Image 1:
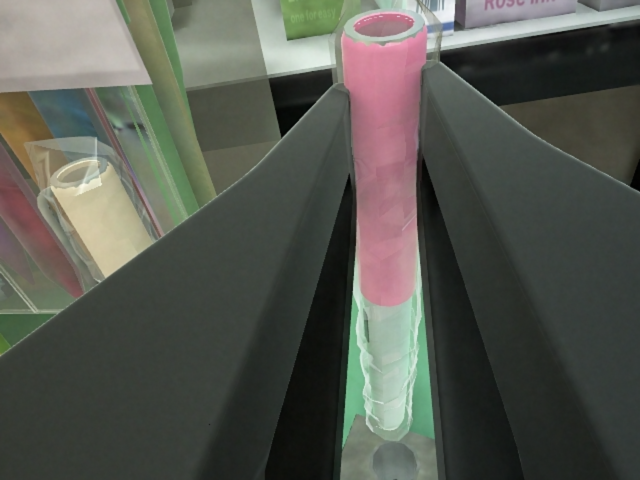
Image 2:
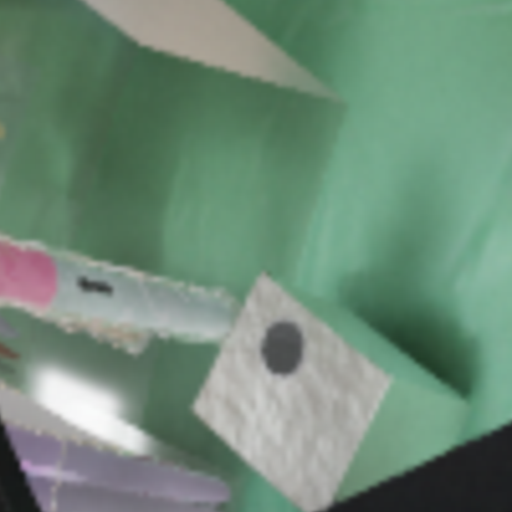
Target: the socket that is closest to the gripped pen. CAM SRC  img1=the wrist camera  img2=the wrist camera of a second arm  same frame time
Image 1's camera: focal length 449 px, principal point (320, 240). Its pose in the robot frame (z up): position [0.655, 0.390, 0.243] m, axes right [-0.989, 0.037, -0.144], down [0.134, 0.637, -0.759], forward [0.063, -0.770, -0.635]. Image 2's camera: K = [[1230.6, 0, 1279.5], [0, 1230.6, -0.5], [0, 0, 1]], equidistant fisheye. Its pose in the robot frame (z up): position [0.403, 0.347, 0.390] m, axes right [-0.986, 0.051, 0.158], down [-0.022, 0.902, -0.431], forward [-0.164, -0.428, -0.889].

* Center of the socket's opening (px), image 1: (394, 463)
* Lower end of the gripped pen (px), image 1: (389, 418)
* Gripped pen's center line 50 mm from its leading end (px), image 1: (388, 348)
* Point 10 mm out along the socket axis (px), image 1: (393, 451)
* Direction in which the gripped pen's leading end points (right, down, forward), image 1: [0.12, 0.68, 0.72]
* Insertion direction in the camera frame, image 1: [0.14, 0.76, 0.63]
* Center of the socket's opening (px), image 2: (282, 348)
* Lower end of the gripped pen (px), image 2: (224, 319)
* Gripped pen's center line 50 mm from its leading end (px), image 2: (116, 297)
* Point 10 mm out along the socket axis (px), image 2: (265, 341)
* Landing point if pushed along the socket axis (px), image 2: (282, 342)
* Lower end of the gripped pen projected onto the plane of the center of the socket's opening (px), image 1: (392, 458)
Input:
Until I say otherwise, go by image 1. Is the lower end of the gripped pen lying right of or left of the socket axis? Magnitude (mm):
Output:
0 mm
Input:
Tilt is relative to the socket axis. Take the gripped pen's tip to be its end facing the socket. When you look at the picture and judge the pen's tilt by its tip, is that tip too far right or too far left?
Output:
The tip is too far left.
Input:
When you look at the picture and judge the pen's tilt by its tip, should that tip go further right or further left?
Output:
The tip should go further right.
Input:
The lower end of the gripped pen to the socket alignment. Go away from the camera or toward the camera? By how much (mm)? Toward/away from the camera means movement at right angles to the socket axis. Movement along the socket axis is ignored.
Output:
Toward, 2 mm
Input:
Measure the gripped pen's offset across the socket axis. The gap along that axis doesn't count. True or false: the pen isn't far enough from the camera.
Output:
False
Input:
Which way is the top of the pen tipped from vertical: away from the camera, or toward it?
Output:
toward
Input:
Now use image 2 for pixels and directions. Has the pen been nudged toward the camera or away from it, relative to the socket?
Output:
Away from it
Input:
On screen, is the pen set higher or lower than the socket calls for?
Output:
higher
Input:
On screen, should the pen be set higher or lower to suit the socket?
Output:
lower
